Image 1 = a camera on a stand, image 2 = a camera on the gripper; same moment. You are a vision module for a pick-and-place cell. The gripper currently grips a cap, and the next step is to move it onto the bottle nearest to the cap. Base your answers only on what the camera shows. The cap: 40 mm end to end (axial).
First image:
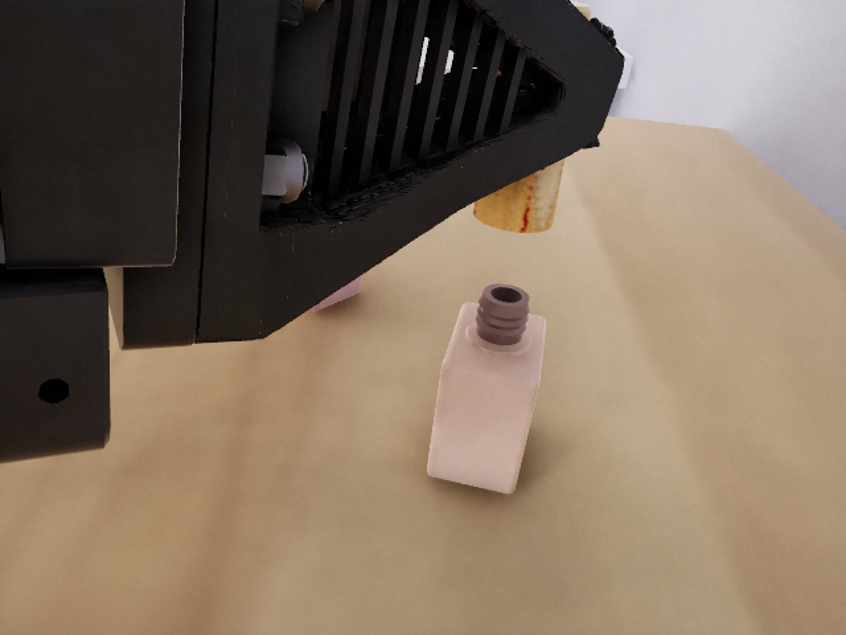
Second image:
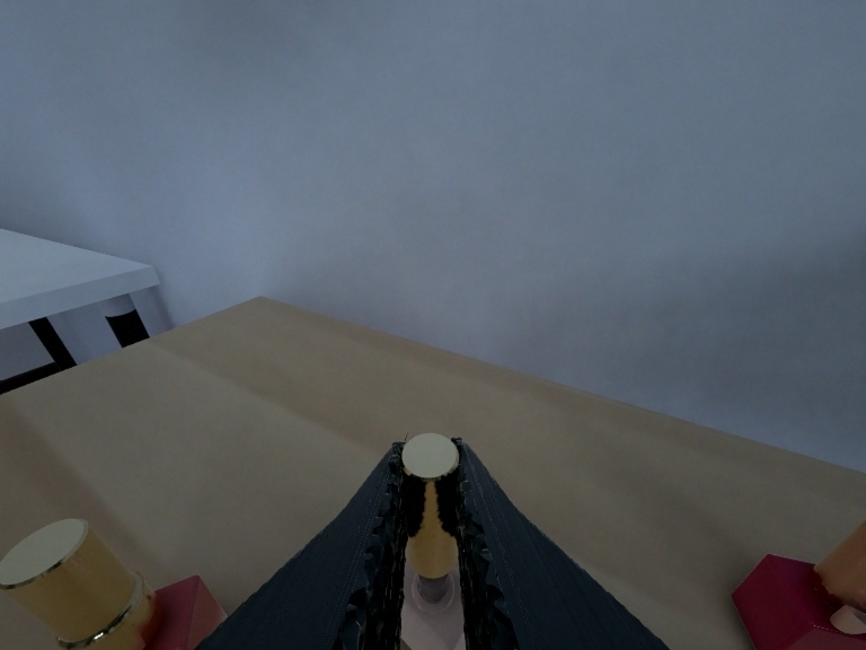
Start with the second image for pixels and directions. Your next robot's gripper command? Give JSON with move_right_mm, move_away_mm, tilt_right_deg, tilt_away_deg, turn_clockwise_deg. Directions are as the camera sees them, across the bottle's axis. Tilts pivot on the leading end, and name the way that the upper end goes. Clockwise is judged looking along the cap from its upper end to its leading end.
{"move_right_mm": 0.0, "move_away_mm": 2.0, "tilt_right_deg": 1, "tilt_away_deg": 0, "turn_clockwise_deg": 0}
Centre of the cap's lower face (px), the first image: (512, 216)
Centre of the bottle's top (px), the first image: (506, 294)
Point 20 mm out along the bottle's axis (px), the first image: (522, 207)
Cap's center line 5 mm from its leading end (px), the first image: (517, 193)
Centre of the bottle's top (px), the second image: (433, 570)
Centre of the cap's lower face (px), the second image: (432, 546)
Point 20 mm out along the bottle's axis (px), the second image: (432, 536)
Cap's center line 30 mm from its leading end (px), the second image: (430, 480)
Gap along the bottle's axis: 18 mm
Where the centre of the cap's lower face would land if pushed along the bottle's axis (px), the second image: (433, 578)
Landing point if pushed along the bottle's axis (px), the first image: (498, 296)
